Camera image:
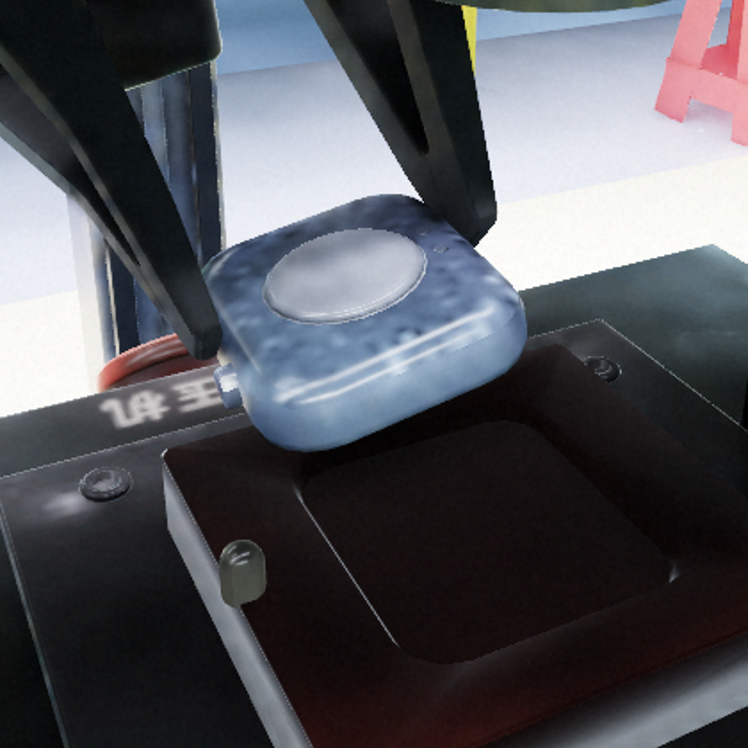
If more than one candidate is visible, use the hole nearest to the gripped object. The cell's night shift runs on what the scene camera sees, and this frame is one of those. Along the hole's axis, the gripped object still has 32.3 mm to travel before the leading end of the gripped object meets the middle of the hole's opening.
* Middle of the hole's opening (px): x=479, y=511
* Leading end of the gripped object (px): x=358, y=334
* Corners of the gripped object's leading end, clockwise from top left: x=192, y=311, x=416, y=225, x=552, y=361, x=282, y=479
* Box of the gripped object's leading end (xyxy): [192, 225, 552, 479]
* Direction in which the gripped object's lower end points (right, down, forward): [0.17, 0.86, 0.48]
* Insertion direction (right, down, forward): [-0.01, 0.92, 0.40]
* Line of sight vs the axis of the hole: 51.6°
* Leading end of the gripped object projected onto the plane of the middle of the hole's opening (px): x=360, y=517
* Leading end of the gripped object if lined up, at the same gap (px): x=486, y=329
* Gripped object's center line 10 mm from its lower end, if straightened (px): x=357, y=271

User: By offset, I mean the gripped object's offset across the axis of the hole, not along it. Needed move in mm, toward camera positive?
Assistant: -1.8 mm

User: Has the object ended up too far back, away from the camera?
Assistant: No

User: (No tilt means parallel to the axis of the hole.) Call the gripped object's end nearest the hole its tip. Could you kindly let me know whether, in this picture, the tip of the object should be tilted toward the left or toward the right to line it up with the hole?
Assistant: The tip should be tilted toward the left.

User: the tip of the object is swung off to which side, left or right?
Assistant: right

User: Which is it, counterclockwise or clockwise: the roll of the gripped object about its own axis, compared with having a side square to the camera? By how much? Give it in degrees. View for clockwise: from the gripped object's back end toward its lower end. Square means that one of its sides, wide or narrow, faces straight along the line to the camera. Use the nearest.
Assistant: 14.0° counterclockwise

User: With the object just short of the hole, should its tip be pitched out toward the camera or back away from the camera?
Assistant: Out toward the camera

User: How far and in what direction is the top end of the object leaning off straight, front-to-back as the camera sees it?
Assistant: 5.9° toward the camera
